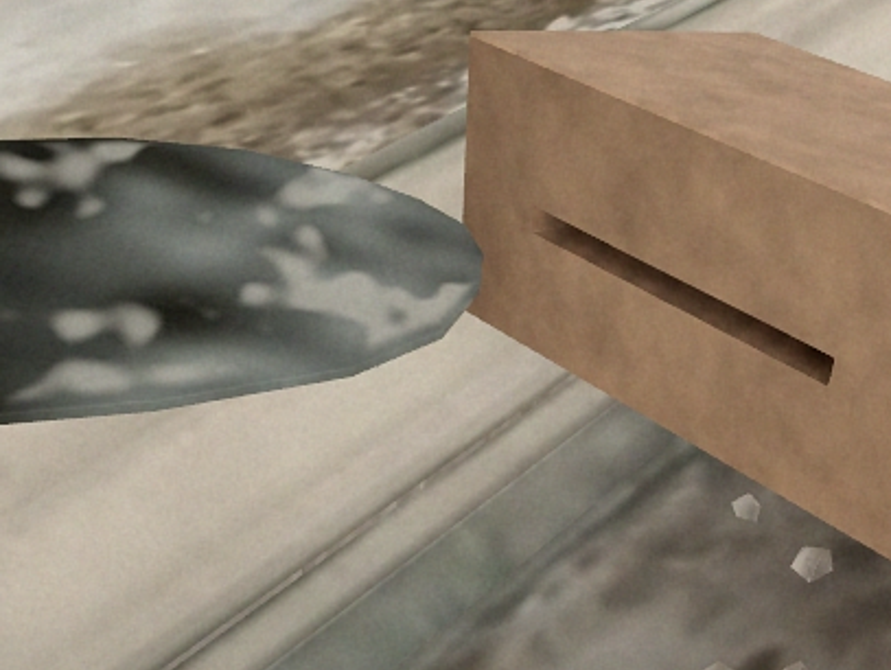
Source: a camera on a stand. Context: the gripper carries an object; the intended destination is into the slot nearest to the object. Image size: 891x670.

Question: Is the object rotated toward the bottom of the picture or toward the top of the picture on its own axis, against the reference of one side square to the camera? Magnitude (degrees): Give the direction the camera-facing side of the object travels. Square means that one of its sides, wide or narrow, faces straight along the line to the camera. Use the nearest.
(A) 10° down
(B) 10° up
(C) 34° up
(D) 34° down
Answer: D
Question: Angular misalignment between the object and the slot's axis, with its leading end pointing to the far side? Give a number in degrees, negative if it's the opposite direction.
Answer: 1
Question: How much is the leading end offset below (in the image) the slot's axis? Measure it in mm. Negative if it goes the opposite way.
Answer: -10.7
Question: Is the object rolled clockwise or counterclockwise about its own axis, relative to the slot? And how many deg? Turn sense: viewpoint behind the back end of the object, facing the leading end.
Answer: clockwise, 11°
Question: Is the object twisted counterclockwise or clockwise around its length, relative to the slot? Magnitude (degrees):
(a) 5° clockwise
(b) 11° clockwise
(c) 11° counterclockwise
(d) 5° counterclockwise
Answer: b
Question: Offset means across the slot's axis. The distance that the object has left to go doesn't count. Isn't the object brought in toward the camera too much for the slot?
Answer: No
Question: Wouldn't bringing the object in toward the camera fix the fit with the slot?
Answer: Yes
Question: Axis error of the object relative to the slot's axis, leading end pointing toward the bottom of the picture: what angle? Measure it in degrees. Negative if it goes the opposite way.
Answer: 3
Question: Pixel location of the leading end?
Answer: [464, 229]
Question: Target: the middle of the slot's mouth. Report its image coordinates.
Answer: [670, 289]
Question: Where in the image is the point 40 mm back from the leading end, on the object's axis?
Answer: [92, 261]
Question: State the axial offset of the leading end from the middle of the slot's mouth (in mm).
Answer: 3.4 mm
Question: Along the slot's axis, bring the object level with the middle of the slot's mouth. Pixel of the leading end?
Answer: [488, 225]
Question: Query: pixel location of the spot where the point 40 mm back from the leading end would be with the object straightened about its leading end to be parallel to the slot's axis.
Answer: [95, 286]
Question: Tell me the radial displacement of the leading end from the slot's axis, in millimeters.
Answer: 29.5 mm
